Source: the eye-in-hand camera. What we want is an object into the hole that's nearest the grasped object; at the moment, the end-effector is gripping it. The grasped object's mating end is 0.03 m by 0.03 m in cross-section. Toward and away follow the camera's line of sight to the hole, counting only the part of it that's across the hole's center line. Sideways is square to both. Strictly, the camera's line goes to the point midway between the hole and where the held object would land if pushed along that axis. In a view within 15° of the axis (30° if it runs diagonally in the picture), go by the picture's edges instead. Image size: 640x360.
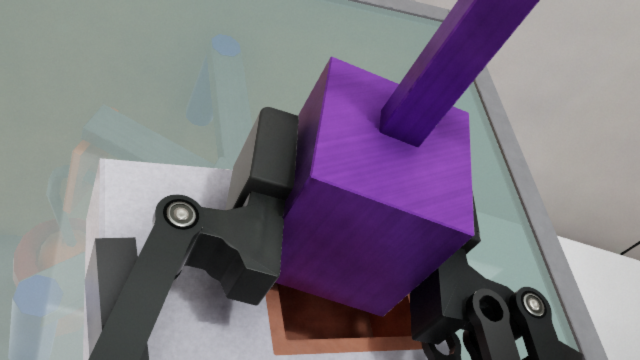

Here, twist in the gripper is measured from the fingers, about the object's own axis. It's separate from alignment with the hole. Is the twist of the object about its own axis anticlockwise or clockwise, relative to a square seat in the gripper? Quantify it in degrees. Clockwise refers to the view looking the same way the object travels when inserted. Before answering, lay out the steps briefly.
Across its leading end, its midline runs from (260, 213) to (387, 257)
Square in the fingers, that would run from (259, 218) to (387, 251)
So it's rolled about 5° clockwise
Answer: clockwise, 5 deg

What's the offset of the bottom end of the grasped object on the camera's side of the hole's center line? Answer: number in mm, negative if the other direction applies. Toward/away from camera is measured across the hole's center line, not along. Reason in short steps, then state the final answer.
Leading end at (325, 235), hole at (341, 270)
Gap along the axis ≈ 3.1 mm
Pushed straight in, it lands at (319, 242)
Its miss has a component of 6.8 px further from the camera
Scale that way ≈ 3.63 px/mm
Offset = 6.8 / 3.63 = 1.9 mm
Answer: -1.9

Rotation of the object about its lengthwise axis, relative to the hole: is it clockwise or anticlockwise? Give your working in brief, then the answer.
Across its leading end, its midline runs from (260, 213) to (387, 257)
Matched to the hole, that would run from (259, 233) to (385, 238)
So it's rolled about 19° clockwise
Answer: clockwise

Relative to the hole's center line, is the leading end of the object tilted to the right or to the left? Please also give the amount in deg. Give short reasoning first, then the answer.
Leading end at (325, 235)
50 mm back along its center line: (446, 78)
If it were straight, that would be at (449, 80)
The difference has a component of 2.9 px to the left
At about 6.32 px/mm, that's 2.9 / 6.32 = 0.5 mm
Its back end leans asin(0.5 / 50) = 1° that way, so its leading end points to the right
Answer: right, 1 deg

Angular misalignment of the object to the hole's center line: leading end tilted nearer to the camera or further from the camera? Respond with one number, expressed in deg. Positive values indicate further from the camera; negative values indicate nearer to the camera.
0

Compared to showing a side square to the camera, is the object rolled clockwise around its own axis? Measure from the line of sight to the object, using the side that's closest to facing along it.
no

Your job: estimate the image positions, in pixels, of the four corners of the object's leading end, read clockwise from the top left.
(272, 161), (390, 204), (383, 317), (246, 274)

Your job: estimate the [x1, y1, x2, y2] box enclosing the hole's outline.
[265, 206, 418, 340]
